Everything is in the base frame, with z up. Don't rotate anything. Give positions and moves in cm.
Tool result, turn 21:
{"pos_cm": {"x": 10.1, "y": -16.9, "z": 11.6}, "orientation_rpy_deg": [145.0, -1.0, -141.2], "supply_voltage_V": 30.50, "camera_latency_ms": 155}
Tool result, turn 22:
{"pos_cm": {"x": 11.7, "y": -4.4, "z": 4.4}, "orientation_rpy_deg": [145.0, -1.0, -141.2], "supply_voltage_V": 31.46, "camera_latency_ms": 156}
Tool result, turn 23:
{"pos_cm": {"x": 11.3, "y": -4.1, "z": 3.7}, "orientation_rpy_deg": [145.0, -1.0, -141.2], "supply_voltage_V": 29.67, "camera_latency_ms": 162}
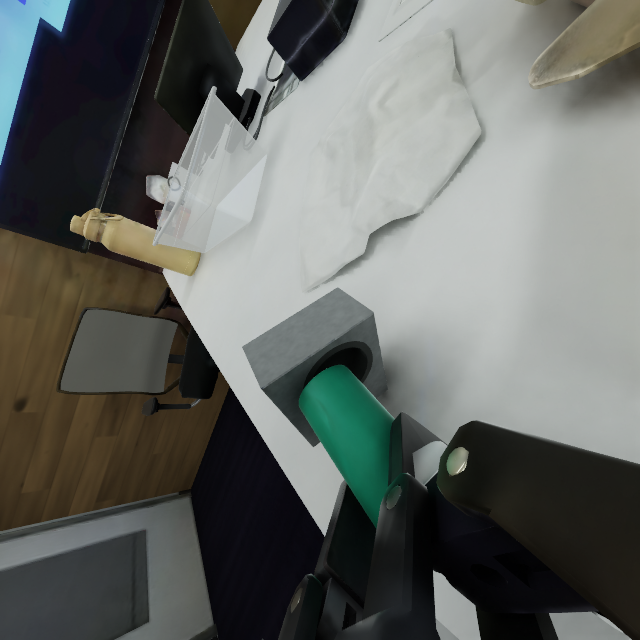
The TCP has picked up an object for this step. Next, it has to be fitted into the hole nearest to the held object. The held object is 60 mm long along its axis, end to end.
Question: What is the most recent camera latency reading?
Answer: 162 ms
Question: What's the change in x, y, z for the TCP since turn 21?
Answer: {"x": 1.2, "y": 12.8, "z": -7.9}
